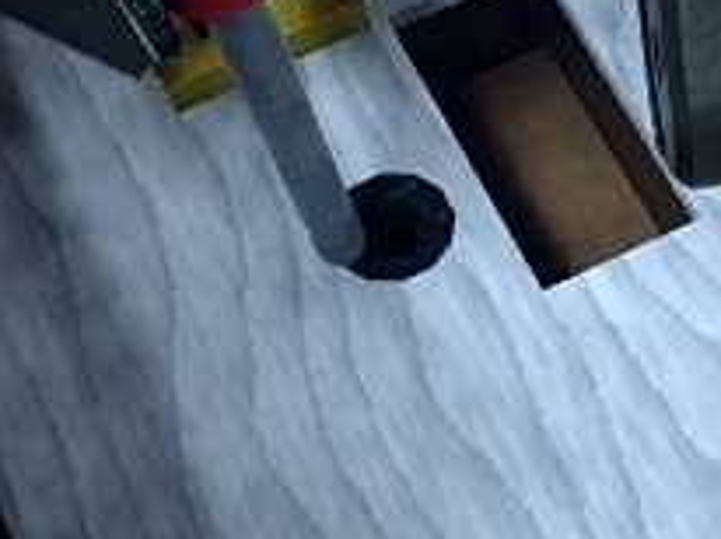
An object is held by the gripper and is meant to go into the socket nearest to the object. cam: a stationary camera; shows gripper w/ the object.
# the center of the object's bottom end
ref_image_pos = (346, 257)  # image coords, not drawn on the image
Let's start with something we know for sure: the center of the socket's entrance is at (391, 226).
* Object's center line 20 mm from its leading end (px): (290, 129)
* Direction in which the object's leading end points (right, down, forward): [0.06, 0.36, 0.93]
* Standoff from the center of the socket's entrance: 0.1 cm
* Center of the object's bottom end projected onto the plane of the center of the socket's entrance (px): (348, 262)
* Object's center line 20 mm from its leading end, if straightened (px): (299, 109)

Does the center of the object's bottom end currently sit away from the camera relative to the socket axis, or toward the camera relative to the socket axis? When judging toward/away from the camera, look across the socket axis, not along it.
Toward

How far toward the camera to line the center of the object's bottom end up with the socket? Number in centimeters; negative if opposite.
-0.2

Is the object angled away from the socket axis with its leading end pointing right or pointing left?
Right

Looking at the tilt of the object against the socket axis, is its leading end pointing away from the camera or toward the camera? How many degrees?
4° away
